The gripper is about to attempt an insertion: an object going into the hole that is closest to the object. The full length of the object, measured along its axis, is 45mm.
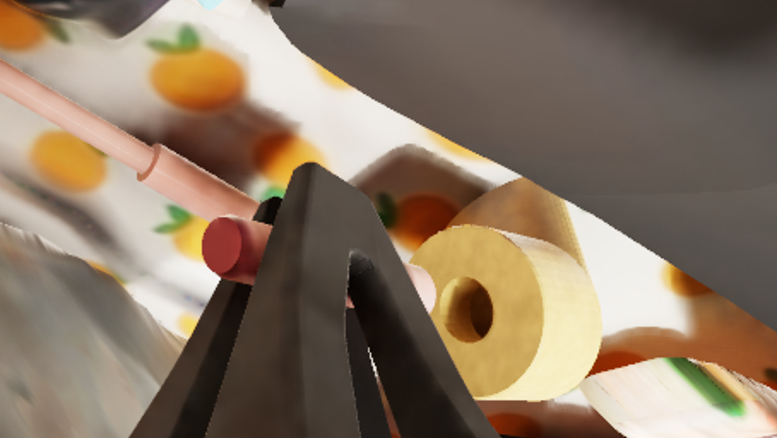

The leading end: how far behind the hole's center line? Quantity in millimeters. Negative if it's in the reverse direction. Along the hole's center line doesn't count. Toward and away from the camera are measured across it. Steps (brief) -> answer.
Leading end at [413, 293], hole at [466, 309]
Gap along the axis ≈ 20.1 mm
Pushed straight in, it lands at [479, 302]
Its miss has a component of 12.6 px toward the viewer
Scale that way ≈ 5.03 px/mm
Offset = 12.6 / 5.03 = 2.5 mm
=> -2.5

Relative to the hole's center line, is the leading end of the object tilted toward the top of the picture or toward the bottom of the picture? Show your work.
Leading end at [413, 293]
30 mm back along its center line: [294, 262]
If it were straight, that would be at [294, 276]
The difference has a component of 13.3 px toward the top of the picture
At about 7.06 px/mm, that's 13.3 / 7.06 = 1.9 mm
Its tail end leans asin(1.9 / 30) = 4° that way, so its leading end points toward the bottom of the picture
=> Down

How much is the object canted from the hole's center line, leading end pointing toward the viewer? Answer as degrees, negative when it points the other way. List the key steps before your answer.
If it were straight, the object would be seen about 34° from end-on
It's seen about 35° from end-on
Its tail end leans 35 - 34 = 1° away from the viewer, so its leading end points toward the viewer
=> +1
